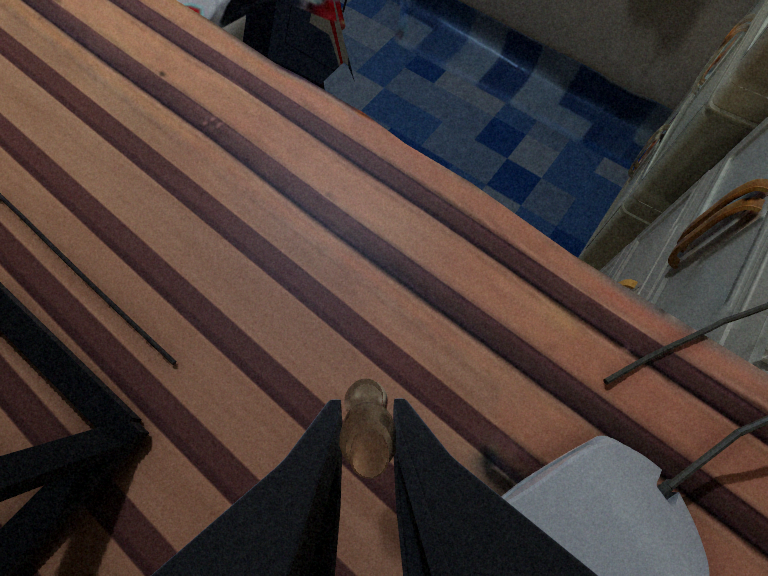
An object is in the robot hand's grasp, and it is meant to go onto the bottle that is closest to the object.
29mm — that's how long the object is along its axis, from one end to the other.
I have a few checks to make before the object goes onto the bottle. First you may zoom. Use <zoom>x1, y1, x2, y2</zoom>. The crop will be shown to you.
<zoom>270, 380, 440, 550</zoom>
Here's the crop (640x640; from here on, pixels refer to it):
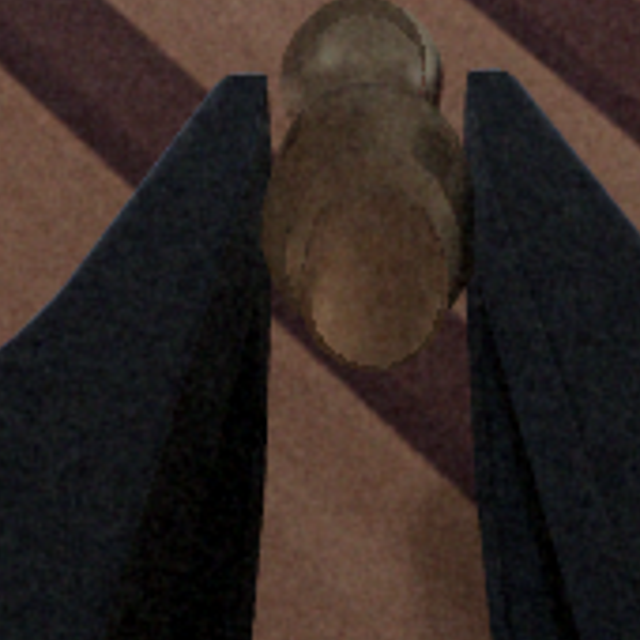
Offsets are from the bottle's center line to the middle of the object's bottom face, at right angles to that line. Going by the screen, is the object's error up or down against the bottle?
The error is down on the screen.
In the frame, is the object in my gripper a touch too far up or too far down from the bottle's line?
down
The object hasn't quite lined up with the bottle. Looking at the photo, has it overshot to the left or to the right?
It has overshot to the right.
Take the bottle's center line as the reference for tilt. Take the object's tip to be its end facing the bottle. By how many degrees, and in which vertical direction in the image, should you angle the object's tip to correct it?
16° down
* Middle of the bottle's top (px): [359, 61]
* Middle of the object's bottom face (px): [370, 183]
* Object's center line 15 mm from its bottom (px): [372, 234]
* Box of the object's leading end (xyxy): [272, 82, 468, 284]
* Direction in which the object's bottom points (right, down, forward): [-0.04, 0.11, 0.99]
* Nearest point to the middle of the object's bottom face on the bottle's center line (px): [355, 41]
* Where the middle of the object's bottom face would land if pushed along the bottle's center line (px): [373, 192]
